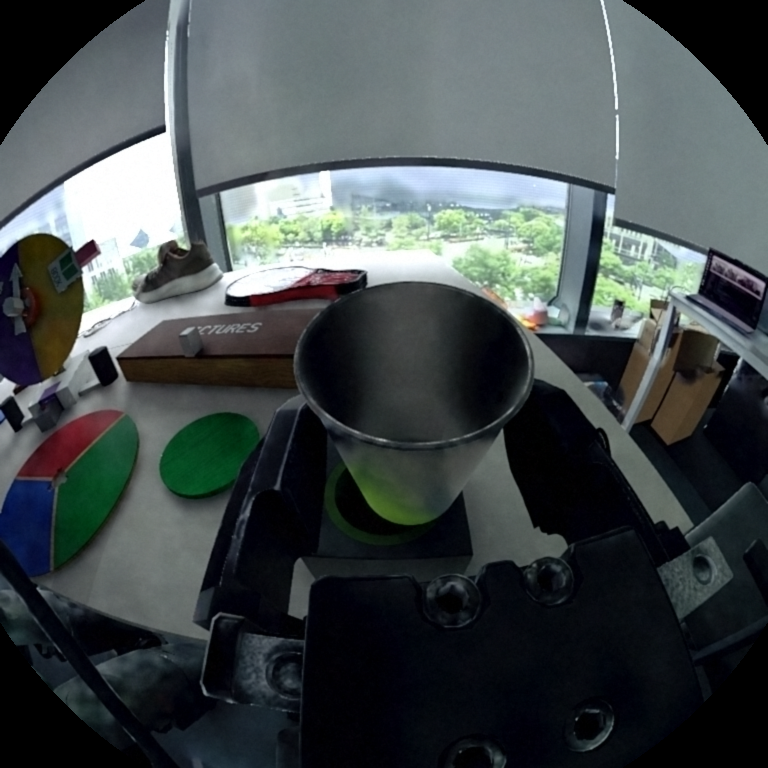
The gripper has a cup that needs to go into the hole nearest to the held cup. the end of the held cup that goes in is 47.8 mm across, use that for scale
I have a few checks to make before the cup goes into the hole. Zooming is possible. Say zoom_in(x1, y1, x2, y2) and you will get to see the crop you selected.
zoom_in(220, 260, 630, 670)
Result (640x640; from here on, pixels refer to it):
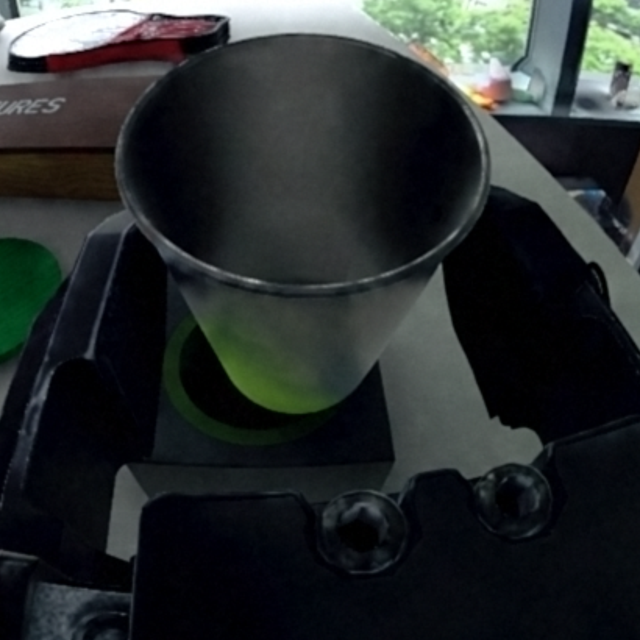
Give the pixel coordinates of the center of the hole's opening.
[258, 358]
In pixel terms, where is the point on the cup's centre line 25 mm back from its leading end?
[298, 302]
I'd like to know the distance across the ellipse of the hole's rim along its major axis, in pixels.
161
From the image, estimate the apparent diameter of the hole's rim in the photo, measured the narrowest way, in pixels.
129
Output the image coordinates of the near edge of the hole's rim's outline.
[257, 429]
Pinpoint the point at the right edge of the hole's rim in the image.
[339, 356]
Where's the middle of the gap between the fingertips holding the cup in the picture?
[296, 208]
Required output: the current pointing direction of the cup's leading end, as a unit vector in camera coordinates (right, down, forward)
[0.05, 0.66, 0.75]
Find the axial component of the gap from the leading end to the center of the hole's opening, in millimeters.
7.4
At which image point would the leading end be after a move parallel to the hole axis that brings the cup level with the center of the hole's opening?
[296, 357]
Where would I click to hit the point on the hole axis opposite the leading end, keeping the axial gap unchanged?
[257, 344]
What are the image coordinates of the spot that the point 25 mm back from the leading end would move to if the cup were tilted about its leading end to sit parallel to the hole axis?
[298, 284]
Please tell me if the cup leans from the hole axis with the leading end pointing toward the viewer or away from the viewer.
away
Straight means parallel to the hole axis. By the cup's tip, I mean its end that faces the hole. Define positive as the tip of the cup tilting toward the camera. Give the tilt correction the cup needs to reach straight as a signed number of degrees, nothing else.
13
